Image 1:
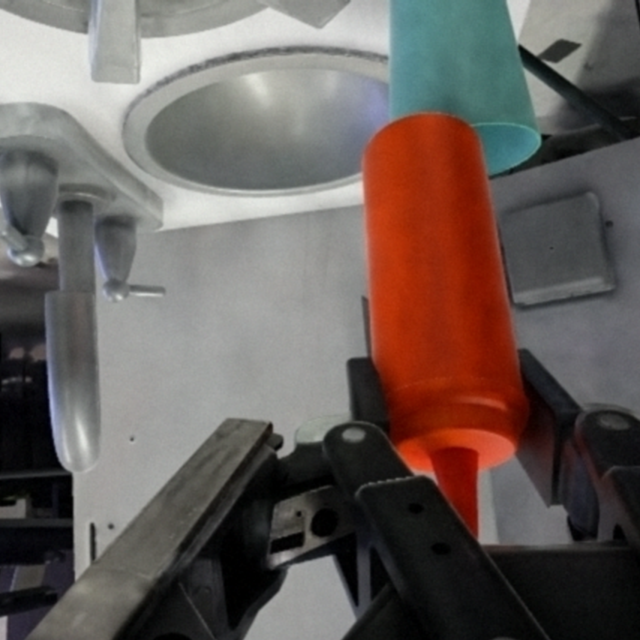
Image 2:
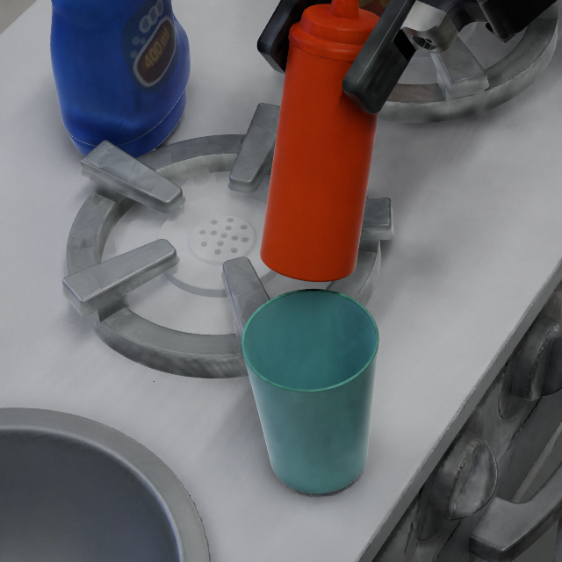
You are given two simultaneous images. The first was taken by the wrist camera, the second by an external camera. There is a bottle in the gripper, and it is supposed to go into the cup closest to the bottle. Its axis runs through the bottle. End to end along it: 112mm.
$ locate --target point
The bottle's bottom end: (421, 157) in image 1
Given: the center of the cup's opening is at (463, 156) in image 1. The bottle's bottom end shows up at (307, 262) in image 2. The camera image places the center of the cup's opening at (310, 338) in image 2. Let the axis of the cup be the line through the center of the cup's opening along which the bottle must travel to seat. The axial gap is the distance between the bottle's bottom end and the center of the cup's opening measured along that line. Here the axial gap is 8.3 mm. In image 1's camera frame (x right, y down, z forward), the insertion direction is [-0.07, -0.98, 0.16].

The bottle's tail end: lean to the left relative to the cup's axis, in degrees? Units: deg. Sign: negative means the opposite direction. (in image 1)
-1
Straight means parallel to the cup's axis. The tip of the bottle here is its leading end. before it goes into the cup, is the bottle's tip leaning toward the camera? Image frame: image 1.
no
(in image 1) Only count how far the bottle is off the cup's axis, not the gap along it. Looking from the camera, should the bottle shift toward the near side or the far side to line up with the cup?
Far side
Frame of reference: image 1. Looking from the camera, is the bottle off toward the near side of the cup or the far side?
Near side
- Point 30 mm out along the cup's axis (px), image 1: (474, 243)
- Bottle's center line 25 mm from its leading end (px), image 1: (428, 221)
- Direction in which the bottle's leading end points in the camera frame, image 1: [0.04, -0.85, 0.53]
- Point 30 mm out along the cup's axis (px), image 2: (305, 280)
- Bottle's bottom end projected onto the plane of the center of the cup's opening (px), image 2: (308, 277)
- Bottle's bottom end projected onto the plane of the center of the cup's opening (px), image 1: (417, 131)
